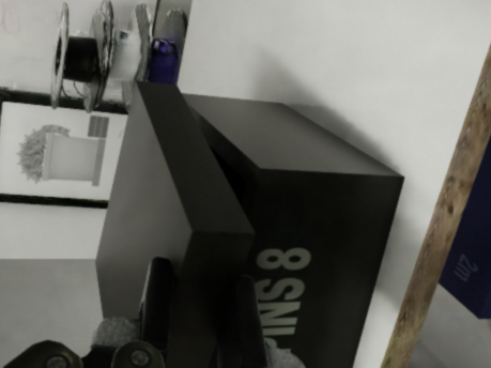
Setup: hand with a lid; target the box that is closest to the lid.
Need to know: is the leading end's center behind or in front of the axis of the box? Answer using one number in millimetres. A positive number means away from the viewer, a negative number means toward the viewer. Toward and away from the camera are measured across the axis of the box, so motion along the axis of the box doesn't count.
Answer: -13.3
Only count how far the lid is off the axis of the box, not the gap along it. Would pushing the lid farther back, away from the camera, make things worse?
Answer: No
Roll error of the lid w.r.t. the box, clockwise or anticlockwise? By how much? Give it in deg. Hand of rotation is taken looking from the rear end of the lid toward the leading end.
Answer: clockwise, 12°
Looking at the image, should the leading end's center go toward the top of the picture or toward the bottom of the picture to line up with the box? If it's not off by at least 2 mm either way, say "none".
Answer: up
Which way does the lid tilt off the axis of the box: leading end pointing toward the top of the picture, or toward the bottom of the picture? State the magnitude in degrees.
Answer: down, 1°
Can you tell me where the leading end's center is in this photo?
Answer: [176, 252]
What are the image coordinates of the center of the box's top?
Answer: [189, 235]
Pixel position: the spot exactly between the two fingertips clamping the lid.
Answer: [196, 289]
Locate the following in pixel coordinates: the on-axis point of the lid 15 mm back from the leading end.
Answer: [139, 251]
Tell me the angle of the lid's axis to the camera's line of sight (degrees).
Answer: 71°
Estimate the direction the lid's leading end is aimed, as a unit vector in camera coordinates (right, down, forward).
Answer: [0.94, 0.10, 0.32]
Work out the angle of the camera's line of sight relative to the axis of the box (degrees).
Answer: 70°
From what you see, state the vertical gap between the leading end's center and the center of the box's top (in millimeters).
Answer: 10.0 mm
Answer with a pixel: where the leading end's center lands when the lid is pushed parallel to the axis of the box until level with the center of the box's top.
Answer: [200, 252]
